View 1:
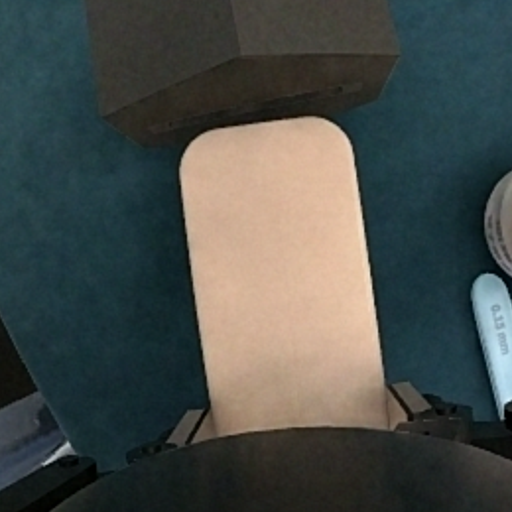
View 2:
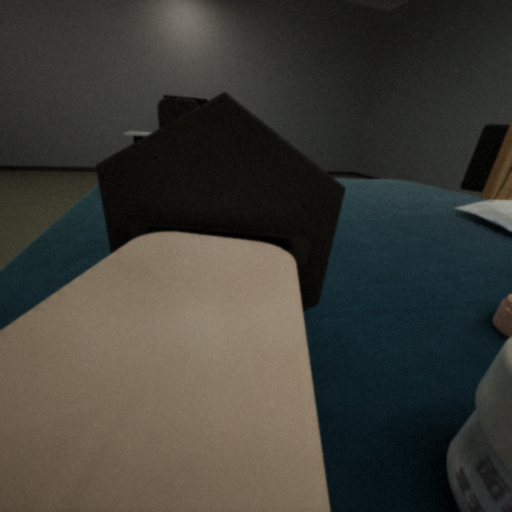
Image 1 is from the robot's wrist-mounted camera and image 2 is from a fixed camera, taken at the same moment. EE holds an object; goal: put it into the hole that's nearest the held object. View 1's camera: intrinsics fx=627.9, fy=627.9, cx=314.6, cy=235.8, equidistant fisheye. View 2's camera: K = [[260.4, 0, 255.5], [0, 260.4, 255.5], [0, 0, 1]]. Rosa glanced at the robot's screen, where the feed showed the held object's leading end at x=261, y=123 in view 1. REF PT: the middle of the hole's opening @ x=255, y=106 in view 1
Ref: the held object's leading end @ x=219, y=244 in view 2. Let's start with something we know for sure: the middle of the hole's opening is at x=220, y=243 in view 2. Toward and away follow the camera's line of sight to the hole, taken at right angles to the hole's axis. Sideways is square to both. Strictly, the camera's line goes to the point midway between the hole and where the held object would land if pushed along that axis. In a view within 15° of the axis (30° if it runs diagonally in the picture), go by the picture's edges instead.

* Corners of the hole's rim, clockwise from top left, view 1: x=166, y=122, x=343, y=85, x=341, y=93, x=172, y=128
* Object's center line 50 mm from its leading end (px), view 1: x=283, y=294
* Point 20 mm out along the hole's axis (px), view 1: x=268, y=171
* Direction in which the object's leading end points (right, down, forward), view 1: [-0.14, -0.99, 0.05]
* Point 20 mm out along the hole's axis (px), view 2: x=211, y=269
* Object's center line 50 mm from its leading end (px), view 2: x=157, y=355
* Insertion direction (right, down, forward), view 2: [0.01, -0.44, 0.90]
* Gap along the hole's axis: 5.9 mm
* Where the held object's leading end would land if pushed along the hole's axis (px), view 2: x=222, y=237
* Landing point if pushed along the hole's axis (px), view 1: x=257, y=104
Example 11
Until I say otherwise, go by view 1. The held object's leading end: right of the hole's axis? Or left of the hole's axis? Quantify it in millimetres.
Right, 0.6 mm
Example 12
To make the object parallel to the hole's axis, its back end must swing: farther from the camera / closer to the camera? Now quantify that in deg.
Farther, 1.1°
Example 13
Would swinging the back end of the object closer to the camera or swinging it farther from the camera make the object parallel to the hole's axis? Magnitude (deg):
Farther, 1.1°
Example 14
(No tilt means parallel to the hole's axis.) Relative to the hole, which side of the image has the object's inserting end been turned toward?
Right
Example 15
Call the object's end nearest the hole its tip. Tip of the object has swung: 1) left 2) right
2
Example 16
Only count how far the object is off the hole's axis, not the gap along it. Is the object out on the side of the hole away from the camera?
No
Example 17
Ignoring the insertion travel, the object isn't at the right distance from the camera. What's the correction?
Move it farther from the camera.
